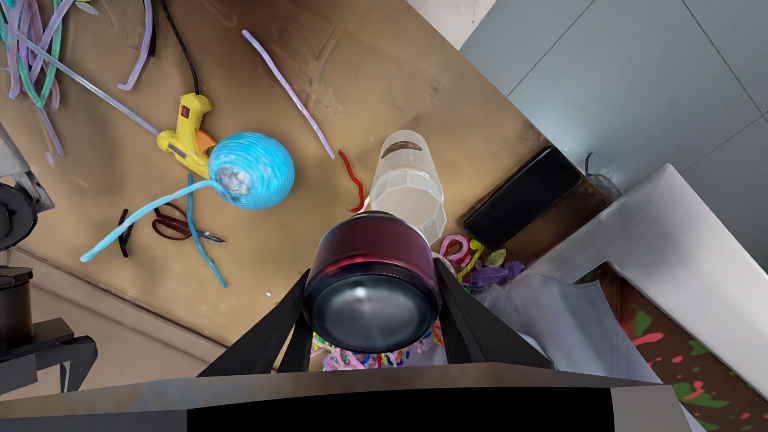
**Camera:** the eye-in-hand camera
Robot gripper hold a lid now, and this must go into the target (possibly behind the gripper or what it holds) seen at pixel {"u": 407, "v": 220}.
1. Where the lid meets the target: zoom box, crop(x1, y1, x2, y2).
crop(250, 110, 490, 350)
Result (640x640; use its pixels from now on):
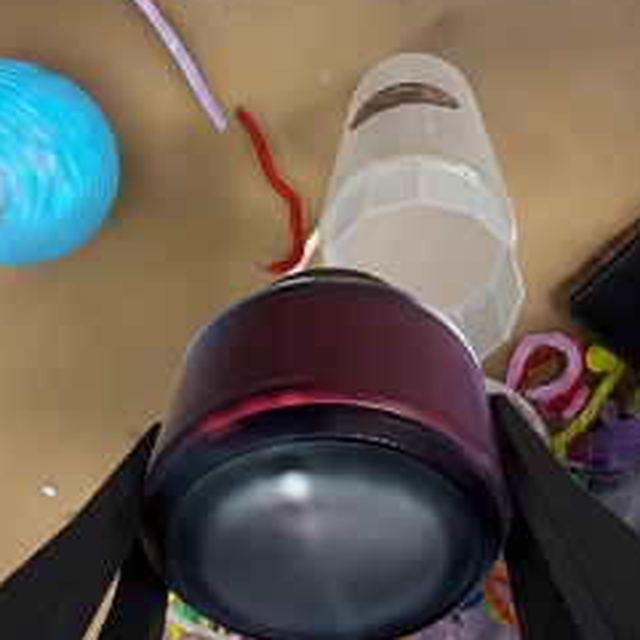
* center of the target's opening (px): (419, 295)
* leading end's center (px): (332, 340)
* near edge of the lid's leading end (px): (334, 262)
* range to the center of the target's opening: 21.3 cm
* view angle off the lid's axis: 36°
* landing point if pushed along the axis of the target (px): (342, 281)
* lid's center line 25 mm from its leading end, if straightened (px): (323, 400)

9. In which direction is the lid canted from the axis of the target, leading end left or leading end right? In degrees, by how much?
4° left

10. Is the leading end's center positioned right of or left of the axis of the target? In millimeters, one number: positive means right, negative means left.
-23.3

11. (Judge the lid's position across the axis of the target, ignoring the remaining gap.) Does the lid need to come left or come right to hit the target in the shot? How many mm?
Right, 23.3 mm

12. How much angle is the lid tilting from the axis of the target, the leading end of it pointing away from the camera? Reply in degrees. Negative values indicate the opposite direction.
-3

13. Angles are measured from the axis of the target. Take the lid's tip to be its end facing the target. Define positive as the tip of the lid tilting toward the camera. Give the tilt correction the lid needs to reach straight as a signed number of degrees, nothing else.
-3

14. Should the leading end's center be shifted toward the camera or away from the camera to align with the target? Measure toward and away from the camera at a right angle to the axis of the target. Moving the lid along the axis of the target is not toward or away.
away

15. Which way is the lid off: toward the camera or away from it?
Toward the camera, 3.1 mm.
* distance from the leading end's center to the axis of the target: 23.5 mm
